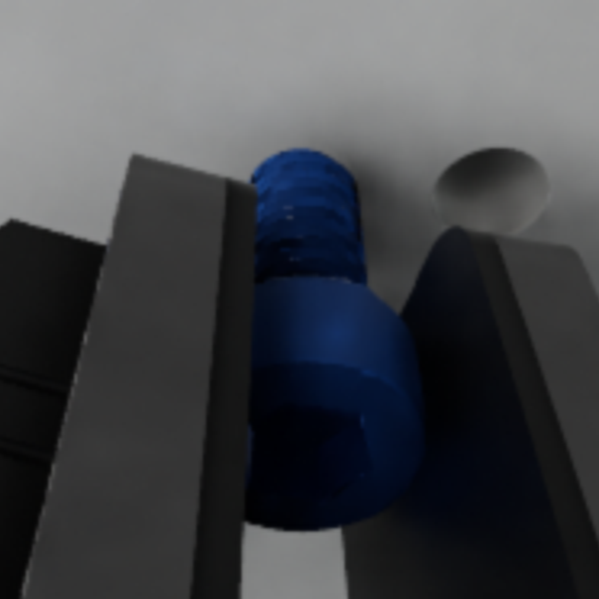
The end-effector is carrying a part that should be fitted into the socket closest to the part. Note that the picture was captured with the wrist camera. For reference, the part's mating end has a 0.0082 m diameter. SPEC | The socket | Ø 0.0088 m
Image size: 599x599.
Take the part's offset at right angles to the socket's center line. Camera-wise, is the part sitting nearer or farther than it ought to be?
nearer
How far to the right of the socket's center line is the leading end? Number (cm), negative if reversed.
-1.42
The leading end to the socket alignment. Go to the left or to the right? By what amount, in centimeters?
Right, 1.42 cm
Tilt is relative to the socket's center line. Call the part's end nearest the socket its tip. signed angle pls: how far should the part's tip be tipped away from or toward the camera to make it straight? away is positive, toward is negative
-9°
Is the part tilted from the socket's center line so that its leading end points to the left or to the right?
Left
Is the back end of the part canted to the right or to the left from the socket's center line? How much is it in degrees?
Right, 2°
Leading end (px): (302, 195)
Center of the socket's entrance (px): (491, 196)
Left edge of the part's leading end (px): (246, 200)
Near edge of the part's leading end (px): (295, 145)
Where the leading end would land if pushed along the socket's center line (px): (303, 177)
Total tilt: 10°
